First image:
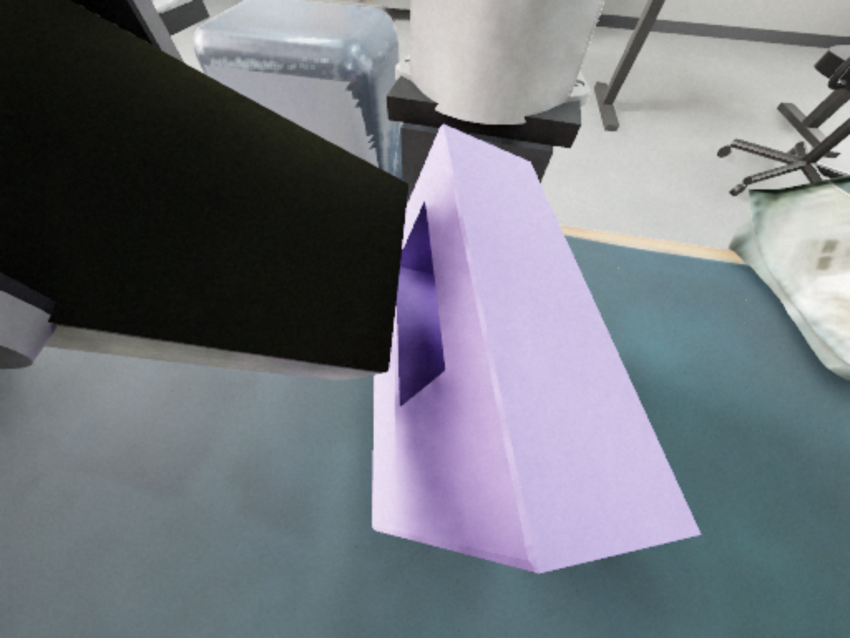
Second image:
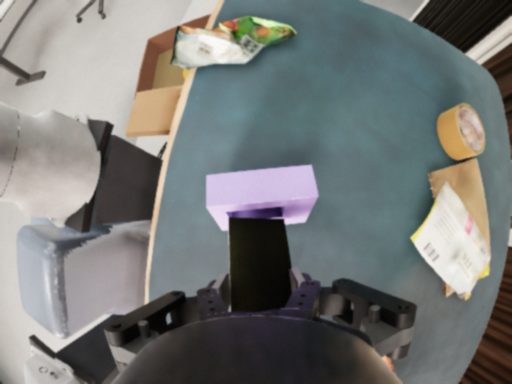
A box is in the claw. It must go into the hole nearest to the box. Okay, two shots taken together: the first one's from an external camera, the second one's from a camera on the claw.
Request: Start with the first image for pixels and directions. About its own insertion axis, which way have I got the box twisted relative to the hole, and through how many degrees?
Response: Clockwise, through 14 degrees.
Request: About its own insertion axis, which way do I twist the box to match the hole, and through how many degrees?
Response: Counterclockwise, through 14 degrees.
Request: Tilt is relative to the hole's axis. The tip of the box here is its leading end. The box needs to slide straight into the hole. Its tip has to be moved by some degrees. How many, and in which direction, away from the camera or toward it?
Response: 8 degrees, toward the camera.
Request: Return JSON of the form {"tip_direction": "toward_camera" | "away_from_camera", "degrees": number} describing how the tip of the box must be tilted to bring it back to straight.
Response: {"tip_direction": "toward_camera", "degrees": 8}
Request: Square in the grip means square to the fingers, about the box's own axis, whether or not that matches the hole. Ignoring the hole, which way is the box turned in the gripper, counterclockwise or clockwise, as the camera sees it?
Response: It's turned clockwise in the gripper.
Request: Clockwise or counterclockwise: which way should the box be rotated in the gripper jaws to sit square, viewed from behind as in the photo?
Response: Counterclockwise
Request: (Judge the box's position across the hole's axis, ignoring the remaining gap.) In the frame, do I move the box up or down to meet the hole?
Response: down
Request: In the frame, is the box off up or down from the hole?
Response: up
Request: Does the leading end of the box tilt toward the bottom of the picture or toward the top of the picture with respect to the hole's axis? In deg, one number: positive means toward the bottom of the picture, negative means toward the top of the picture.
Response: 7
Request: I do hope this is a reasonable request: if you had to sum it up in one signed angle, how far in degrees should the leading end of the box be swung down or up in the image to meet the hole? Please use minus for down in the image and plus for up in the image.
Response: +7°
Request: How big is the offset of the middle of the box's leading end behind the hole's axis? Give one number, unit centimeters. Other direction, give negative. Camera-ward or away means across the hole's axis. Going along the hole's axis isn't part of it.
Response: 0.07
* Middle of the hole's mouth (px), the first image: [412, 300]
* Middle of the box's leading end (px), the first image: [377, 285]
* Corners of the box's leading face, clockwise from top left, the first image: [409, 183], [389, 373], [346, 382], [370, 231]
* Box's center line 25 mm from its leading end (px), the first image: [271, 251]
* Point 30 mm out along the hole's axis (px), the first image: [291, 279]
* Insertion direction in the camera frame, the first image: [0.92, 0.14, 0.37]
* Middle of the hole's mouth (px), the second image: [255, 214]
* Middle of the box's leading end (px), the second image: [254, 225]
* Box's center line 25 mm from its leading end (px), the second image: [256, 251]
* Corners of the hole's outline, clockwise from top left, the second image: [225, 212], [284, 206], [282, 216], [230, 221]
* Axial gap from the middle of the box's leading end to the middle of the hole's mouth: 0.99 cm
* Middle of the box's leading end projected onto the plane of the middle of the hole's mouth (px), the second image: [253, 214]
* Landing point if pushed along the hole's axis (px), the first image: [413, 292]
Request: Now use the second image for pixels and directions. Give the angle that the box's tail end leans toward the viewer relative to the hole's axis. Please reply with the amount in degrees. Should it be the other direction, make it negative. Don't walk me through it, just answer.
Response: 11
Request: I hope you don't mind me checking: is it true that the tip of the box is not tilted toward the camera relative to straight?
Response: Yes
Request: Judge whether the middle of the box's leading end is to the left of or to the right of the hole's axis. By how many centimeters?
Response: Left, 0.21 cm
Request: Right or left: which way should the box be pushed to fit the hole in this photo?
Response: It should be pushed to the right.
